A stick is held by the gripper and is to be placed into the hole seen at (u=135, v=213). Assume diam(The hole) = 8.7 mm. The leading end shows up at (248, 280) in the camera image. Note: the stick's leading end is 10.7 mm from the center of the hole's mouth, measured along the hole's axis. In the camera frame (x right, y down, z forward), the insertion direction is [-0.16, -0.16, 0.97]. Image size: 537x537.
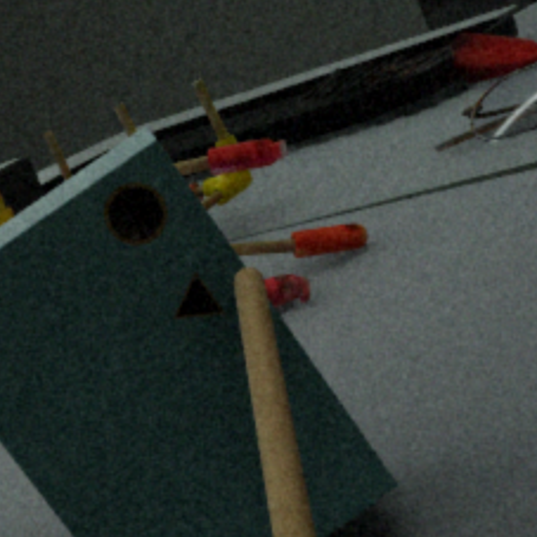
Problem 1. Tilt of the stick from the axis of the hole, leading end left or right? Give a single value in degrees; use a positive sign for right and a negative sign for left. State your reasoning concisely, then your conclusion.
Leading end at (248, 280)
50 mm back along its center line: (279, 453)
If it were straight, that would be at (297, 346)
The difference has a component of 16.1 px left
At about 8.11 px/mm, that's 16.1 / 8.11 = 2.0 mm
Its tail end leans asin(2.0 / 50) = 2° that way, so its leading end points right
Final answer: 2

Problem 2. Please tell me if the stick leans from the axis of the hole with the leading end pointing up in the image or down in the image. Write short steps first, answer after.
Leading end at (248, 280)
50 mm back along its center line: (279, 453)
If it were straight, that would be at (297, 346)
The difference has a component of 110.1 px down in the image
At about 7.97 px/mm, that's 110.1 / 7.97 = 13.8 mm
Its tail end leans asin(13.8 / 50) = 16° that way, so its leading end points up in the image
Final answer: up

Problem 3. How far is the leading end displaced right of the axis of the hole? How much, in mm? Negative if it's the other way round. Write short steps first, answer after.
Leading end at (248, 280), hole at (135, 213)
Gap along the axis ≈ 10.7 mm
Pushed straight in, it lands at (240, 269)
Its miss has a component of 104.4 px right
Scale that way ≈ 6.2 px/mm
Offset = 104.4 / 6.2 = 16.8 mm
Final answer: 16.8

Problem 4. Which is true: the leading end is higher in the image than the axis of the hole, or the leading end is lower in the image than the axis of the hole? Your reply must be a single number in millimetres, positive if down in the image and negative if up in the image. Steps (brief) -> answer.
Leading end at (248, 280), hole at (135, 213)
Gap along the axis ≈ 10.7 mm
Pushed straight in, it lands at (240, 269)
Its miss has a component of 58.0 px down in the image
Scale that way ≈ 6.14 px/mm
Offset = 58.0 / 6.14 = 9.4 mm
Final answer: 9.4
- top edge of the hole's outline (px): (135, 186)
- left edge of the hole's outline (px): (108, 214)
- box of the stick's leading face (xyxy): [233, 266, 263, 293]
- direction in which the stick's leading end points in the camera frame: [-0.12, -0.42, 0.90]
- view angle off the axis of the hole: 7°
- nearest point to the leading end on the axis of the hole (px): (138, 221)
